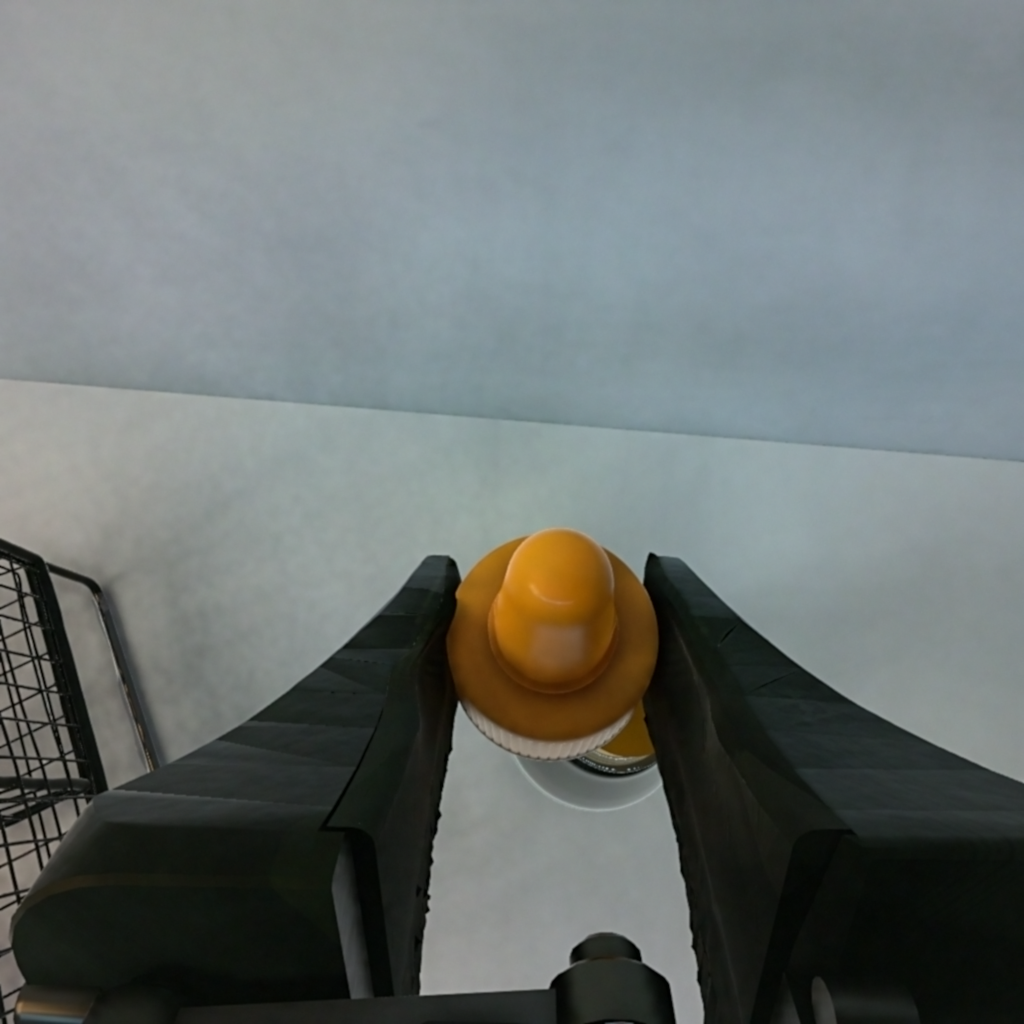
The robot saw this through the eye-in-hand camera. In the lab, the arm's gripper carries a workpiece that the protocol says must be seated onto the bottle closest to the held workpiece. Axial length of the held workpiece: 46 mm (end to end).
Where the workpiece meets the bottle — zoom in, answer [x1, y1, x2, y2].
[280, 390, 720, 830]
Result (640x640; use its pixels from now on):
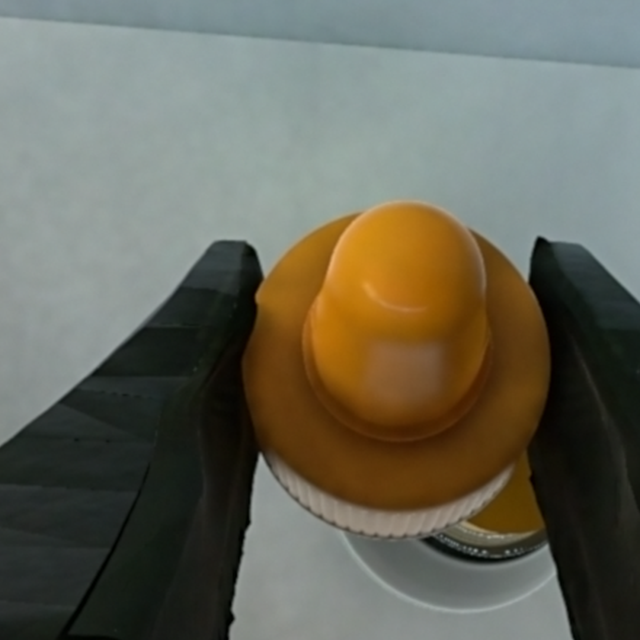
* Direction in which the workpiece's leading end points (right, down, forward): [0.01, 0.40, 0.92]

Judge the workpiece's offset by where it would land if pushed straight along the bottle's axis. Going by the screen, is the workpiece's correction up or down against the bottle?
The correction is down on the screen.

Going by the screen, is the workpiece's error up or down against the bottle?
The error is up on the screen.
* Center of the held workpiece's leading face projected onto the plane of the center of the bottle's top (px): (380, 421)
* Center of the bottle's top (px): (506, 440)

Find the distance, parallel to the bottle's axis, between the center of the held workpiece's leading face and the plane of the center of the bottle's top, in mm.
Hard to tell from nearly end-on: probably 25 to 42 mm. A look from the side would settle it.

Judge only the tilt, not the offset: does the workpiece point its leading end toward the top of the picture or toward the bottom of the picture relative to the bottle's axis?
Down

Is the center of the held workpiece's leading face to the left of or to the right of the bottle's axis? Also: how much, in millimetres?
Left, 18.0 mm

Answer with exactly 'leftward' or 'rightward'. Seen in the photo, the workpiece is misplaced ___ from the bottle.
leftward
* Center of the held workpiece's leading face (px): (389, 392)
